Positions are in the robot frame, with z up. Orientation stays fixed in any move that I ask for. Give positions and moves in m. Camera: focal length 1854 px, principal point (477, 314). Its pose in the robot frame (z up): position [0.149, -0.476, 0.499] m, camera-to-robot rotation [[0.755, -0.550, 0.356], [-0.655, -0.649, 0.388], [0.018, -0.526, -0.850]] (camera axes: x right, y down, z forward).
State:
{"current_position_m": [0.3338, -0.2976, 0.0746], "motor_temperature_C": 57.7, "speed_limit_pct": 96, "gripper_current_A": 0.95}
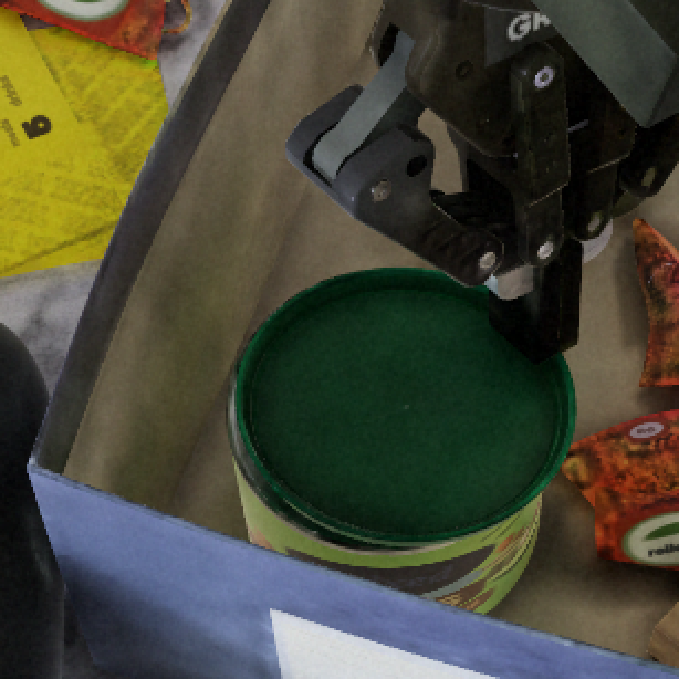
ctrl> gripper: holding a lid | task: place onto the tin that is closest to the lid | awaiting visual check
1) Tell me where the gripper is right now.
[0.3338, -0.2976, 0.0746]
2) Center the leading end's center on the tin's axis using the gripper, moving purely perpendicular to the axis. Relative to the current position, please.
[0.0011, 0.0088, 0.0000]
